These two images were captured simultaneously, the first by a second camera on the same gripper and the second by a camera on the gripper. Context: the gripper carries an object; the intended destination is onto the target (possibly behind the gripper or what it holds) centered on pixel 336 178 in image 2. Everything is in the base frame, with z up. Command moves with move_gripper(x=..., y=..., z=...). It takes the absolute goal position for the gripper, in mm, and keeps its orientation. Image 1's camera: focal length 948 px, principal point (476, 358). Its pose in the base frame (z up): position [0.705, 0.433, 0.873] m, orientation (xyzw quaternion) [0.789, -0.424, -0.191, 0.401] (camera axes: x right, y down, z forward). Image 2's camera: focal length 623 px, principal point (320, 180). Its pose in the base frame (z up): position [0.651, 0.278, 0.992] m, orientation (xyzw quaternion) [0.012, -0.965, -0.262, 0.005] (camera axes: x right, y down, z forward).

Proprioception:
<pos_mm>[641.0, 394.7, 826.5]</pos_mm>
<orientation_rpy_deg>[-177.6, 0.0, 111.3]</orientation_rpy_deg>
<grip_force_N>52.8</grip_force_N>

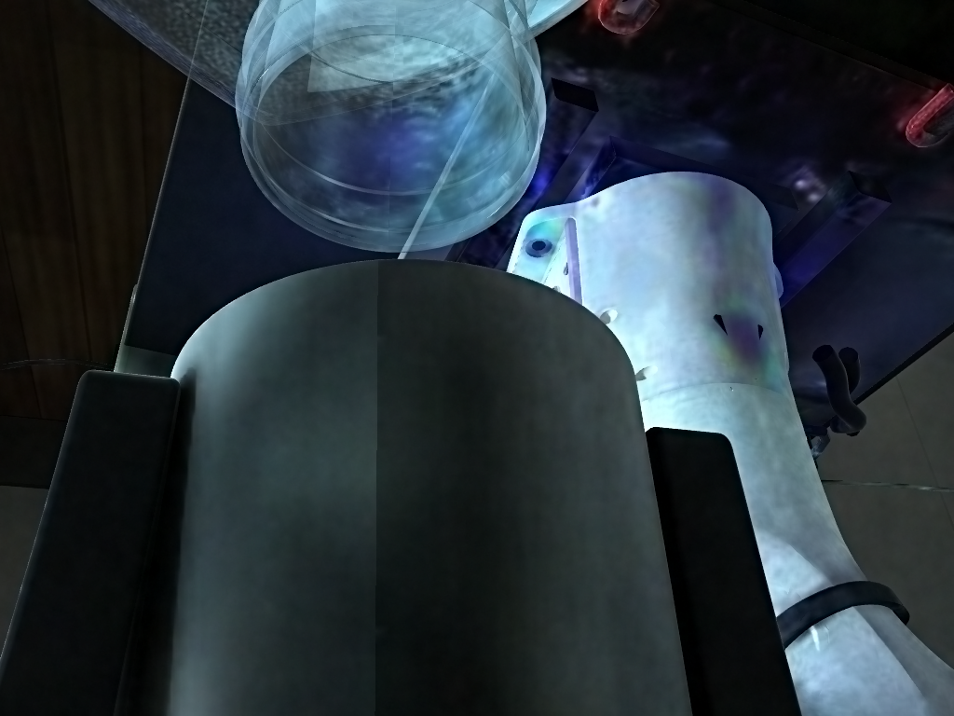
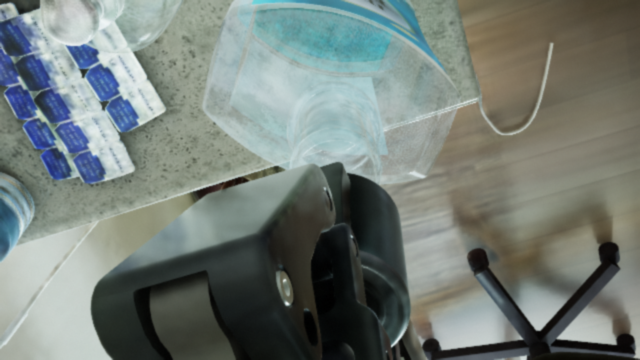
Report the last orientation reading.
[-177.6, 0.0, 111.3]

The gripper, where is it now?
[641.0, 394.7, 826.5]

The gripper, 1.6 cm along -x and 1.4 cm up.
move_gripper(x=625.0, y=394.7, z=840.5)

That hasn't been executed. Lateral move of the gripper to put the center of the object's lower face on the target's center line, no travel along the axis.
move_gripper(x=640.5, y=396.8, z=826.5)
